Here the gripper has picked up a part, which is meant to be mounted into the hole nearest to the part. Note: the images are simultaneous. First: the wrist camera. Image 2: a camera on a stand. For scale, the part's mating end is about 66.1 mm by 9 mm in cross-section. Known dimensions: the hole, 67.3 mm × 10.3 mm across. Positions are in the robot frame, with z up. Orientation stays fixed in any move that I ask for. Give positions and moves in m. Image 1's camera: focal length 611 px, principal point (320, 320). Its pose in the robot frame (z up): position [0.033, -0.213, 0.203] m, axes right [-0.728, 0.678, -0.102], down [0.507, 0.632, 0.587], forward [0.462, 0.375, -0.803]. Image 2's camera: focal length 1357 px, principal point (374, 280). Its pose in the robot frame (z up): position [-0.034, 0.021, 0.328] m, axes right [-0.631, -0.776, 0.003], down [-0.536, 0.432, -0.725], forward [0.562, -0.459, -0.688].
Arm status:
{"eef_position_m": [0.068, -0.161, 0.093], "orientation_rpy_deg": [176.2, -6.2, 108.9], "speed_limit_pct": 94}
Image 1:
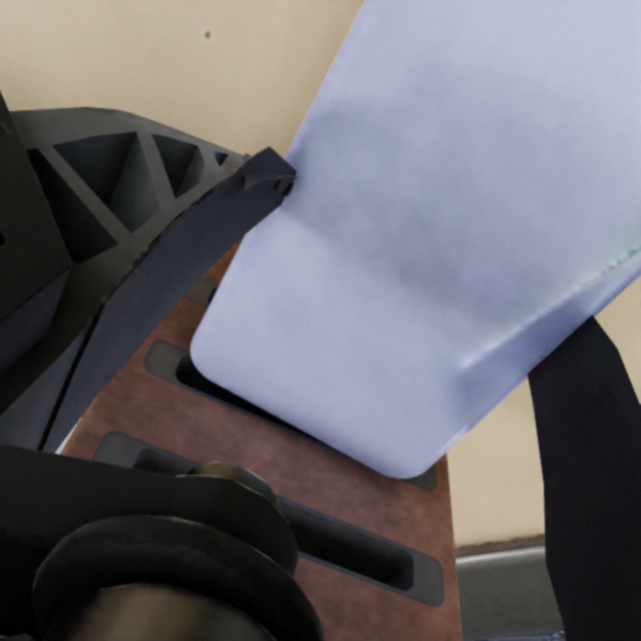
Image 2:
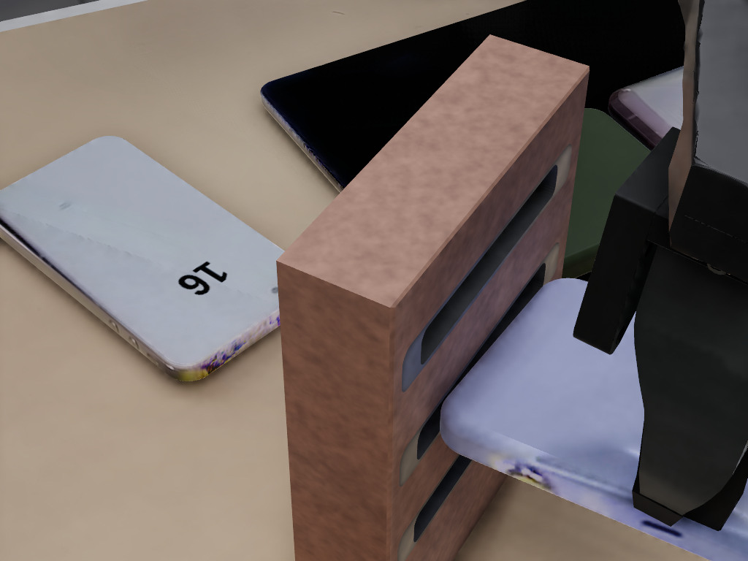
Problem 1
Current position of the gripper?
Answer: [0.068, -0.161, 0.093]
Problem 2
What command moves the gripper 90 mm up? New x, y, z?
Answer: [0.068, -0.161, 0.183]
